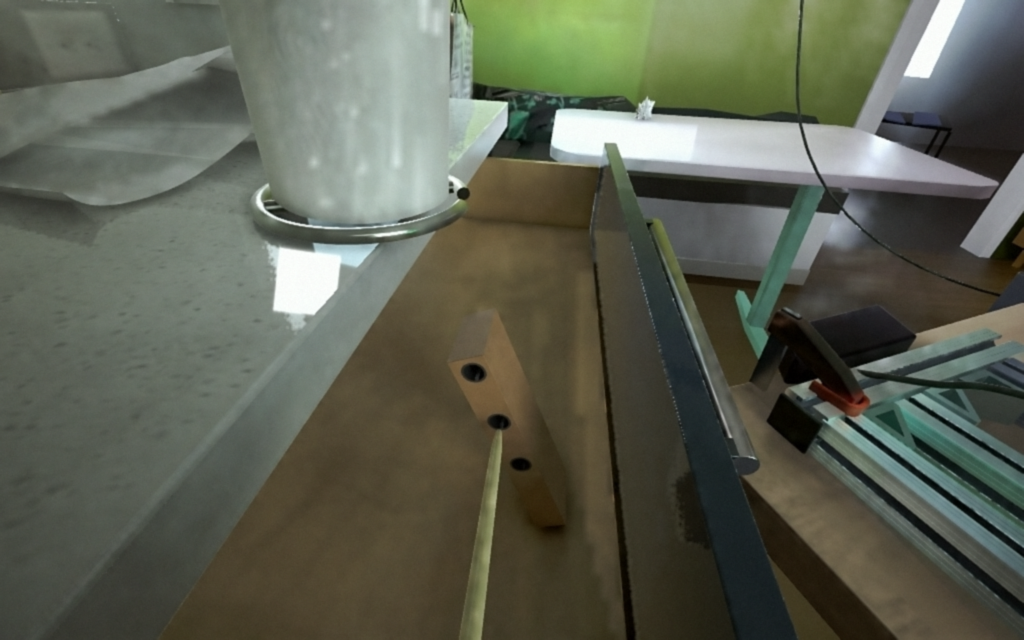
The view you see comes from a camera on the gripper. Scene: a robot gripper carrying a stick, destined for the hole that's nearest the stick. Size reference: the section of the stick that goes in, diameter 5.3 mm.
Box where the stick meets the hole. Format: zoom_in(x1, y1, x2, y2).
zoom_in(440, 400, 540, 500)
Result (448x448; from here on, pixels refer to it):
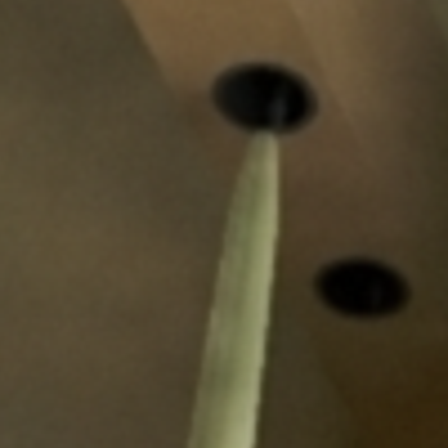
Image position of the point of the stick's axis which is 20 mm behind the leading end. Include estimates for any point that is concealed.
(250, 236)
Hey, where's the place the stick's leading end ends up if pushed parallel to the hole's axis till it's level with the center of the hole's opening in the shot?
(273, 86)
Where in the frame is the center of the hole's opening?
(264, 99)
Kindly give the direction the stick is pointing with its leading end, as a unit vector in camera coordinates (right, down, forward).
[0.05, -0.29, 0.96]
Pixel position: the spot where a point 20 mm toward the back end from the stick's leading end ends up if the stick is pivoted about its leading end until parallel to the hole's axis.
(239, 278)
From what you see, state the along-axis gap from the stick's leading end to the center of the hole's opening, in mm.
8
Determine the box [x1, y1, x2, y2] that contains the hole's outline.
[221, 69, 307, 129]
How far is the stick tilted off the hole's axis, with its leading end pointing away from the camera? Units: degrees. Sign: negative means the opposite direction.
18
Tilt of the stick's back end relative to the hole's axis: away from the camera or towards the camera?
towards
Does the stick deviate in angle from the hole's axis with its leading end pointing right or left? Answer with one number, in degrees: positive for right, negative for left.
-1
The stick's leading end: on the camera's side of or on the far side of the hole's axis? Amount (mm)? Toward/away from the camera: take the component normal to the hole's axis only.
3 mm to the camera's side
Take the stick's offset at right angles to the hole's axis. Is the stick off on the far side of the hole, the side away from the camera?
No
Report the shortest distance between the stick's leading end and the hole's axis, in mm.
3
